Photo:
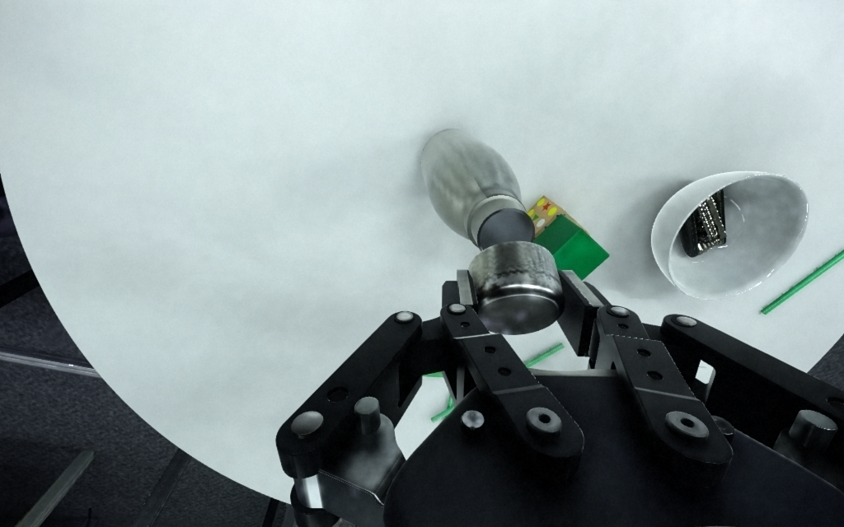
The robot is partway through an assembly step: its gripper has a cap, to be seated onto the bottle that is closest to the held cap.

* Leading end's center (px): [510, 267]

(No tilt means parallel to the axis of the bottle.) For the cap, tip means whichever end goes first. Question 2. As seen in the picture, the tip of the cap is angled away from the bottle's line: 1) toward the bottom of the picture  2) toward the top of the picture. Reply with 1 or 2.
2

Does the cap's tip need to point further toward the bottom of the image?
Yes

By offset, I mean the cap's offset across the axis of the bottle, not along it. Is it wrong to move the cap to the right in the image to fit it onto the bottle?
No

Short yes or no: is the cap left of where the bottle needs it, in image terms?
Yes
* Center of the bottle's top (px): [506, 236]
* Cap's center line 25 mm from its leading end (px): [517, 313]

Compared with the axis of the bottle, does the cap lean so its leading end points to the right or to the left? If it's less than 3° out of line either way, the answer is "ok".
Right

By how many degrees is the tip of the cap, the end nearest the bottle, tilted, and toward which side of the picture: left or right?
5° to the right
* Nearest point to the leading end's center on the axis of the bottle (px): [525, 261]
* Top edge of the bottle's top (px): [509, 207]
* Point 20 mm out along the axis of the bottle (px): [517, 251]
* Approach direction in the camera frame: [-0.06, -0.44, 0.90]
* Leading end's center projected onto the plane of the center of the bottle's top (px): [493, 241]

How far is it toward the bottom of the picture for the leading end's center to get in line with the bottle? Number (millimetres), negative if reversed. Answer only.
-3

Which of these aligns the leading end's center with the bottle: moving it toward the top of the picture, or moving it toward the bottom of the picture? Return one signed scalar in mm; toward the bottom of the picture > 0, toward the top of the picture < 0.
-3
